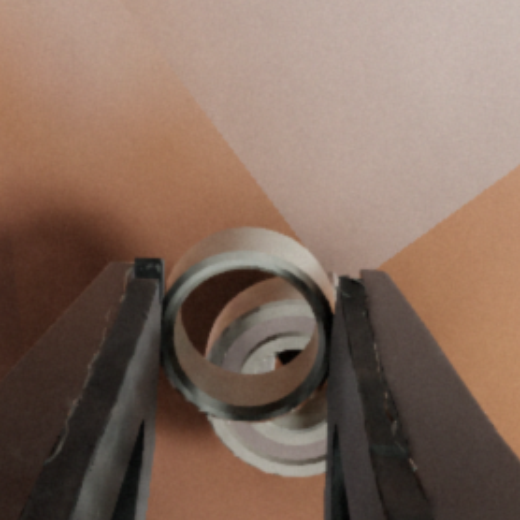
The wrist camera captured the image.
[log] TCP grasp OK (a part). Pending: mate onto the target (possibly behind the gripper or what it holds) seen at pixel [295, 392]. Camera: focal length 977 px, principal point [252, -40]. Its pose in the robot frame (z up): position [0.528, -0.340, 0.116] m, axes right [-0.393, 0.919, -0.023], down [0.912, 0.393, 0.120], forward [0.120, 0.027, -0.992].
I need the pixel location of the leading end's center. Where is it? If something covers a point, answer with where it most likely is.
[248, 306]

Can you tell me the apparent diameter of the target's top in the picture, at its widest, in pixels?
189

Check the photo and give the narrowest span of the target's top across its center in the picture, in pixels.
176

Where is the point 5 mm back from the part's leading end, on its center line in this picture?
[246, 330]

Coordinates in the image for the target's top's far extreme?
[295, 480]

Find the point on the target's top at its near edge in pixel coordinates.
[296, 301]

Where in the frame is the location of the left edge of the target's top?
[200, 391]

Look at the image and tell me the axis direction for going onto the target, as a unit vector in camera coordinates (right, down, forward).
[0.02, -0.12, 0.99]

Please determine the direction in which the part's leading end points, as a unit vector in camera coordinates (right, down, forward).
[0.04, -0.12, 0.99]

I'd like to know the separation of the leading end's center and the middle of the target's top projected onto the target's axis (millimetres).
9

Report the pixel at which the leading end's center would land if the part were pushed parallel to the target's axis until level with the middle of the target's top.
[251, 267]

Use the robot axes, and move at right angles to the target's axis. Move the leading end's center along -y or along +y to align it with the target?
+y

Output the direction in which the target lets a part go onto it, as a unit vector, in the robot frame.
[0.00, 0.00, -1.00]

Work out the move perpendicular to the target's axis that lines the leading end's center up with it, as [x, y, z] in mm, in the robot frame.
[11.6, 10.5, 0.0]

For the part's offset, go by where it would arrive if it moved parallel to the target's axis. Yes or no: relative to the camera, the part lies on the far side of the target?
No

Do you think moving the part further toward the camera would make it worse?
Yes

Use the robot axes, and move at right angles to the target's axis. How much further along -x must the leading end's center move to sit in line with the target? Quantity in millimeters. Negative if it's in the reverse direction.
-12

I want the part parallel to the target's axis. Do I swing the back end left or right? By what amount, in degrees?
1° right

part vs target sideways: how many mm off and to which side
5 mm, left

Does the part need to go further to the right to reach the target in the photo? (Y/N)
Y

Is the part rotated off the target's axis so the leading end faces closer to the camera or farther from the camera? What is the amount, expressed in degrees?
0°

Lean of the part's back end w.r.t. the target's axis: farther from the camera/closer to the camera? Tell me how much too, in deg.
0°
